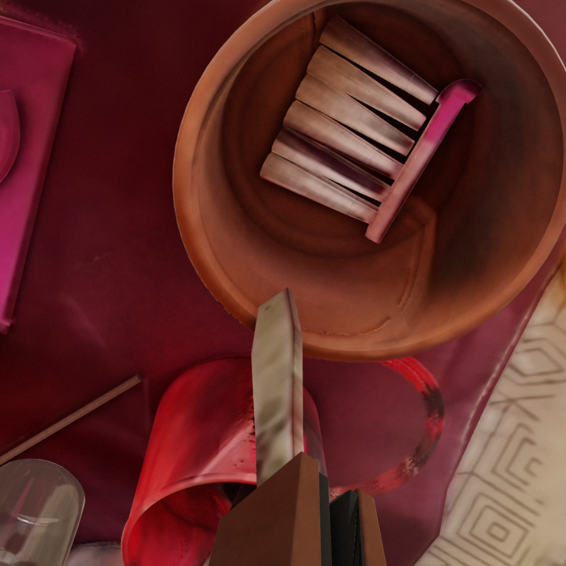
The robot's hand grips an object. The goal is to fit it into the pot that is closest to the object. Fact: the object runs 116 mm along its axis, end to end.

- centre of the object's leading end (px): [276, 300]
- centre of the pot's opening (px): [373, 196]
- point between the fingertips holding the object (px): [294, 513]
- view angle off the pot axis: 20.7 deg
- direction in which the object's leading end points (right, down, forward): [0.02, -0.49, 0.87]
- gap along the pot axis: 4 mm
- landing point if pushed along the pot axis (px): [276, 295]

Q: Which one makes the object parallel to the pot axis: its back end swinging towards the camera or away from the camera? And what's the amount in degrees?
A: towards, 0.4 deg

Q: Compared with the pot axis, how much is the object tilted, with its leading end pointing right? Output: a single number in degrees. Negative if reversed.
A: 0.6

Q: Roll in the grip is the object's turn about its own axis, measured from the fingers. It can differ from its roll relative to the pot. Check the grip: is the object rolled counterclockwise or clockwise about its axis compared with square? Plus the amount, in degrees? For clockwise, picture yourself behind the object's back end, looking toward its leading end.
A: clockwise, 12.1 deg

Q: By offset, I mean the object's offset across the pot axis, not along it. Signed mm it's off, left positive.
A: 38 mm

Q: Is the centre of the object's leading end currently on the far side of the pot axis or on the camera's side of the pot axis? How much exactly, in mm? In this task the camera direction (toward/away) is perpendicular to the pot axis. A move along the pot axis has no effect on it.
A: far side, 26 mm

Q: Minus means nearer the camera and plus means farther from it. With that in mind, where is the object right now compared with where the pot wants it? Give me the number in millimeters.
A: +26 mm
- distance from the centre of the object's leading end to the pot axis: 46 mm
